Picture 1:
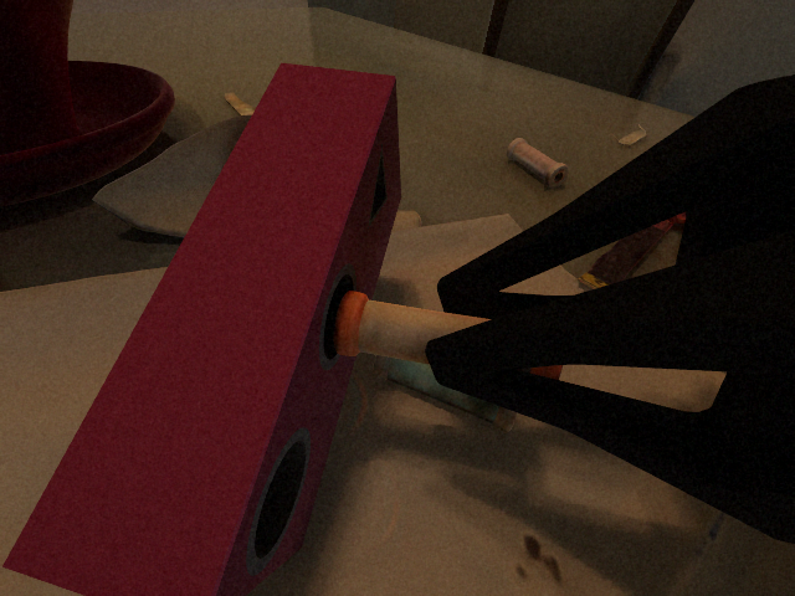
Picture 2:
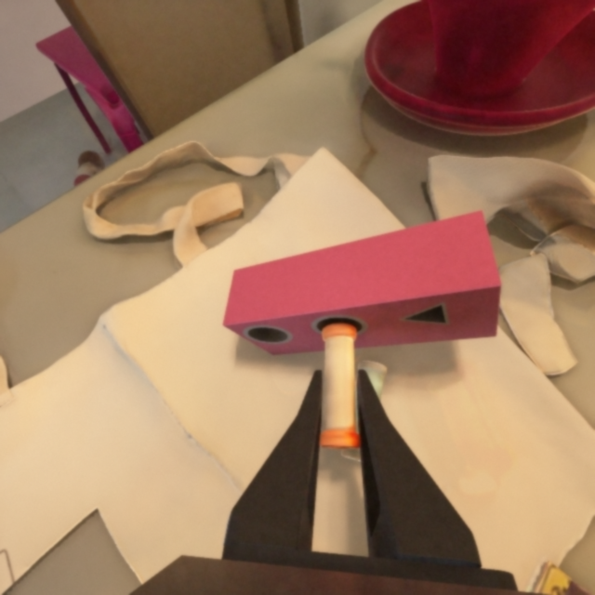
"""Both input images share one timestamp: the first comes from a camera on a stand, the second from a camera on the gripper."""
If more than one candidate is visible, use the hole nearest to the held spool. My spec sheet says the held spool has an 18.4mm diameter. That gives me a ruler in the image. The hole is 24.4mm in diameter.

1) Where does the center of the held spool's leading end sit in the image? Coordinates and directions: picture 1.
(342, 321)
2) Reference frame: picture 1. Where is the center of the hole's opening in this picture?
(340, 316)
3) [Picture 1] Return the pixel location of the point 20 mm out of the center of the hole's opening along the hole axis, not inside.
(409, 331)
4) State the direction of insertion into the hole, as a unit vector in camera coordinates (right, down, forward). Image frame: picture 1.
[-0.97, -0.19, 0.13]
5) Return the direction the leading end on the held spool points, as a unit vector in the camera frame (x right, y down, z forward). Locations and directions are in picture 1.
[-0.98, -0.15, 0.13]
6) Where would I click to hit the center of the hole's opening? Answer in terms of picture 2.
(339, 326)
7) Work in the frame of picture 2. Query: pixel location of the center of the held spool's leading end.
(339, 329)
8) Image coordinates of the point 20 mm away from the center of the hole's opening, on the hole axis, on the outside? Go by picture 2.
(338, 363)
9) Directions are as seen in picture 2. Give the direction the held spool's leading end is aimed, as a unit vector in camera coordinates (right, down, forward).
[0.06, -0.86, 0.50]
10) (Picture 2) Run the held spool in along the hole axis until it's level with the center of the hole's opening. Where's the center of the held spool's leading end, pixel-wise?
(339, 328)
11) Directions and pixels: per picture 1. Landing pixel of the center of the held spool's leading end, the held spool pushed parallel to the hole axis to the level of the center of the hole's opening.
(340, 321)
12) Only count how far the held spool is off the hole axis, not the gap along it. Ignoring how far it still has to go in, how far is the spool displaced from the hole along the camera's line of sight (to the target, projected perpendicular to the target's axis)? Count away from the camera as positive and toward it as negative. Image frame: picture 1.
+1.6 mm
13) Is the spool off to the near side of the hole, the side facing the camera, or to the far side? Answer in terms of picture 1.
far
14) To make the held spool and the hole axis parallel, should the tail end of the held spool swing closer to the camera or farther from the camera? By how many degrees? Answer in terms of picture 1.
farther, 1 degree
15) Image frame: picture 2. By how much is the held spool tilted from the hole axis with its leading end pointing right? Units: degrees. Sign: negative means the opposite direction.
-2
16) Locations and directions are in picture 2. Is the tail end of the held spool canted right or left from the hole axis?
right
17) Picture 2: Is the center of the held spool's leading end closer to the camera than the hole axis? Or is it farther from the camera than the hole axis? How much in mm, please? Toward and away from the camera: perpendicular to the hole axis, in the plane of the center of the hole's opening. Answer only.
farther, 2.1 mm
